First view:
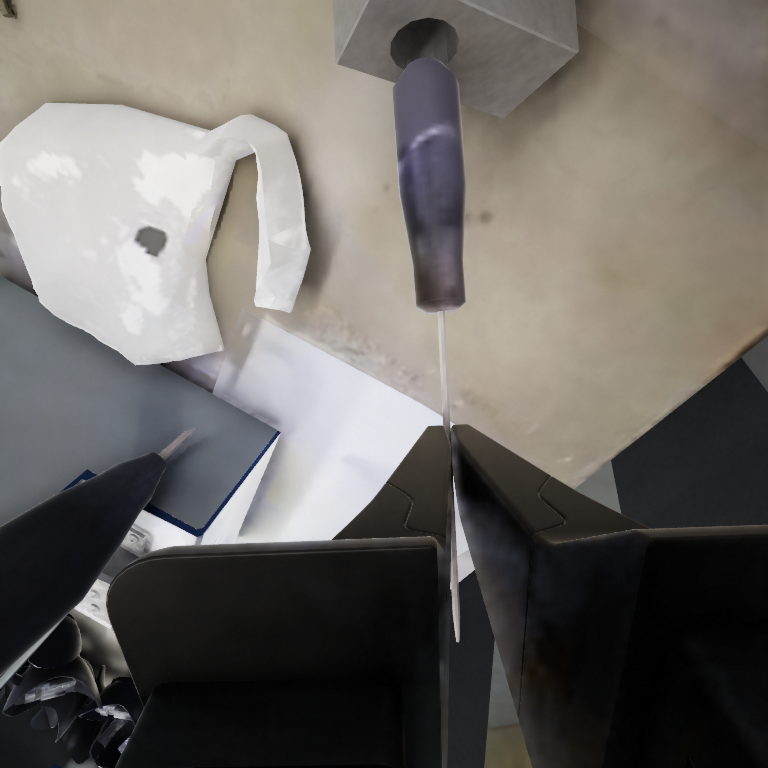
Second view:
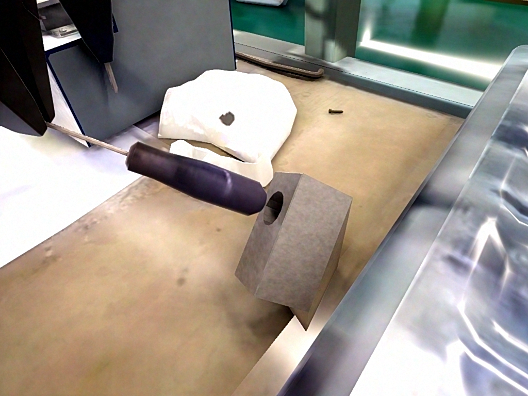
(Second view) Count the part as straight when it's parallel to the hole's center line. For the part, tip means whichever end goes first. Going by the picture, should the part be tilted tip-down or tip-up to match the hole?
tip-down
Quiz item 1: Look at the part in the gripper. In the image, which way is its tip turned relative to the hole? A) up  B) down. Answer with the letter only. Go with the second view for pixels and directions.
A
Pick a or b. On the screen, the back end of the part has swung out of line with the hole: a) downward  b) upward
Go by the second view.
a
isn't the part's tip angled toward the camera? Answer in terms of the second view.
yes
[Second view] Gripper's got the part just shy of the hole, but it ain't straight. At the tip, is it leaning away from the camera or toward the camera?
Toward
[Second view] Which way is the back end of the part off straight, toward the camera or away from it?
Away from the camera, by 2.2°.
